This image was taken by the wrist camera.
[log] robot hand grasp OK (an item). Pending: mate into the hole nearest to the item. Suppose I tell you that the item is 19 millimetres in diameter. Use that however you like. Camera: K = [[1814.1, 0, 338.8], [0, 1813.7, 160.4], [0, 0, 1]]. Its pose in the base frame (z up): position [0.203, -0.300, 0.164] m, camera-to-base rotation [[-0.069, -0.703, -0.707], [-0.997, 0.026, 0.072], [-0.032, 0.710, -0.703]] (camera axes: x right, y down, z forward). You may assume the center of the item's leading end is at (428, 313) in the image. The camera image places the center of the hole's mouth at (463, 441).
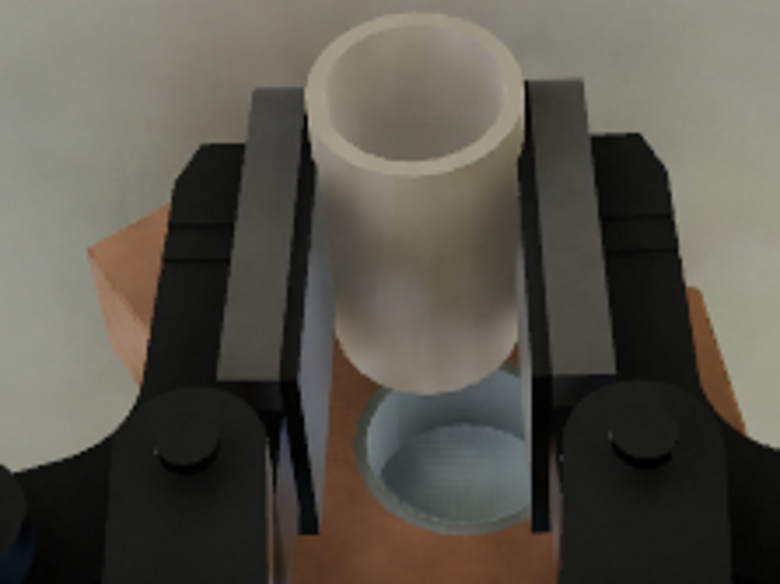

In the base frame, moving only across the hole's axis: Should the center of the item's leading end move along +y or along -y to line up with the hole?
-y
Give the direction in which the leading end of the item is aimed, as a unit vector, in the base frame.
[-1.00, 0.00, -0.09]
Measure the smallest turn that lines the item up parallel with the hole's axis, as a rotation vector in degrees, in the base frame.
[0, 5, 0]
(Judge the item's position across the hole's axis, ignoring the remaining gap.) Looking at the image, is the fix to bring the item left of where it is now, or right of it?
The fix is to bring it right.
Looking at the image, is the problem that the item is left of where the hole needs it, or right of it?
It's left of it.
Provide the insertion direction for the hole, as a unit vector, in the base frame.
[-1.00, 0.00, 0.00]
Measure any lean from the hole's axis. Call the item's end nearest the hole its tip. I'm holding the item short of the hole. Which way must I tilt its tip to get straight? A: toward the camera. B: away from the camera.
A
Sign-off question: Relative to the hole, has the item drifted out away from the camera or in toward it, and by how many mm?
Out away from the camera, 5 mm
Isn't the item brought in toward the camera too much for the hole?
No
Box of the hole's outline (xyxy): [366, 364, 561, 524]
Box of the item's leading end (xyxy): [333, 238, 522, 394]
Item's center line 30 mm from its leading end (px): (415, 121)
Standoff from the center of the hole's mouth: 15 mm
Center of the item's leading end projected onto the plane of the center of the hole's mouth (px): (432, 403)
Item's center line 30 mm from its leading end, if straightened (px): (416, 99)
